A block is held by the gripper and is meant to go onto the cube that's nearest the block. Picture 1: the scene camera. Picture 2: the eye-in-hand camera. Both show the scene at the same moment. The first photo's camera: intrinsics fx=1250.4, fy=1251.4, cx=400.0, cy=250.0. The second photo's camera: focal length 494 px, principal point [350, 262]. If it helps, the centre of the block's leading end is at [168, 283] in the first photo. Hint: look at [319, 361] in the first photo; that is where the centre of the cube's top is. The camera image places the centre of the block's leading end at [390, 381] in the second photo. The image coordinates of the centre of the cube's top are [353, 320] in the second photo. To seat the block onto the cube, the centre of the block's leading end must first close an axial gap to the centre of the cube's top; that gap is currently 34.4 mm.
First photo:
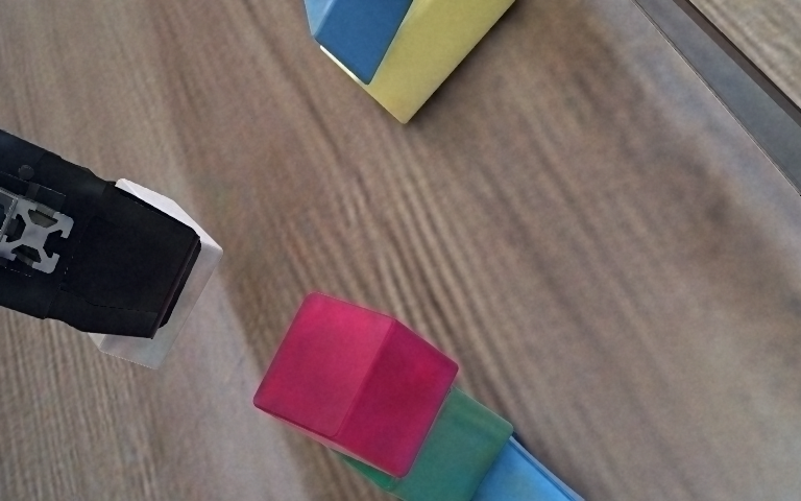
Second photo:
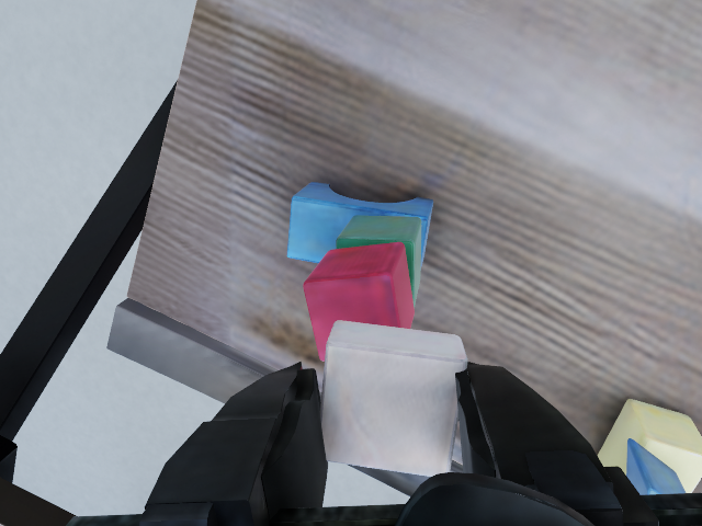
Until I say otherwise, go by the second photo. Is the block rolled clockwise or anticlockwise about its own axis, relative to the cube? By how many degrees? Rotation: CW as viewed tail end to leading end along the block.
clockwise, 14.6 degrees
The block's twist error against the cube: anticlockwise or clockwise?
The twist error is clockwise.
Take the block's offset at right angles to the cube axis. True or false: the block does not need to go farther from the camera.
False
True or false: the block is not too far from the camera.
True
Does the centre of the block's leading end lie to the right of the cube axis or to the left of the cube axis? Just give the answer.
right
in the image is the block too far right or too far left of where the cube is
too far right
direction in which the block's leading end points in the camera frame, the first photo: [0.72, 0.33, 0.61]
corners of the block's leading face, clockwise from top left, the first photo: [174, 199], [227, 251], [160, 372], [114, 311]
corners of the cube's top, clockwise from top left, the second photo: [299, 280], [391, 273], [405, 360], [319, 362]
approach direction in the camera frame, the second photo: [0.23, -0.37, 0.90]
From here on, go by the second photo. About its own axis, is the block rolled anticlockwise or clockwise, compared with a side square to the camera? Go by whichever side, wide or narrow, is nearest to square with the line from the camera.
clockwise
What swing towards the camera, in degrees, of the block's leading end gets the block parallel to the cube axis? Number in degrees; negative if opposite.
10.9
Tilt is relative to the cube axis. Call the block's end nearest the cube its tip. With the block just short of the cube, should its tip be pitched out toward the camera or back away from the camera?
Out toward the camera
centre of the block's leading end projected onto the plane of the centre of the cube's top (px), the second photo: [407, 316]
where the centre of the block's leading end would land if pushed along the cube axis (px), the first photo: [269, 342]
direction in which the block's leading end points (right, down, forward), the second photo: [0.10, -0.22, 0.97]
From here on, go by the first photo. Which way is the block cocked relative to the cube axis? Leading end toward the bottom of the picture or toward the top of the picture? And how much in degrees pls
up, 8.5 degrees
